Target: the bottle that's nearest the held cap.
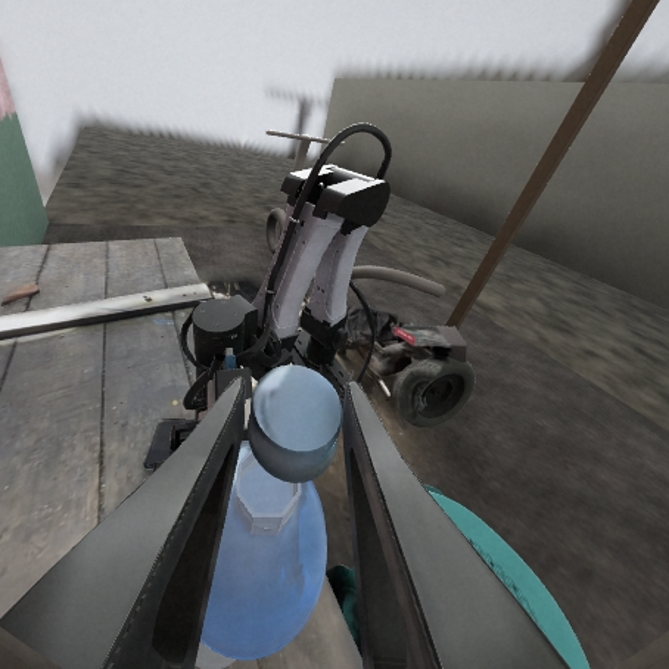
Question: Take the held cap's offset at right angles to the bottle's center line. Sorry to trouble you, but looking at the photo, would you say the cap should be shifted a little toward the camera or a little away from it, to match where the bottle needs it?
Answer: toward
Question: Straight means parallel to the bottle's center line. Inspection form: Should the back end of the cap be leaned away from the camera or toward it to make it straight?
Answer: The back end should be leaned 7° away from the camera.
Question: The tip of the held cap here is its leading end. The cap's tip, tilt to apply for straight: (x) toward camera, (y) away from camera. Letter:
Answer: x
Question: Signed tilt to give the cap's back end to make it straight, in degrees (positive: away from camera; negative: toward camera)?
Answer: +7°
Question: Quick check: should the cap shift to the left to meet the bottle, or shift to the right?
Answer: It should shift to the left.
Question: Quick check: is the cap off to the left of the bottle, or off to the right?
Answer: It's off to the right.
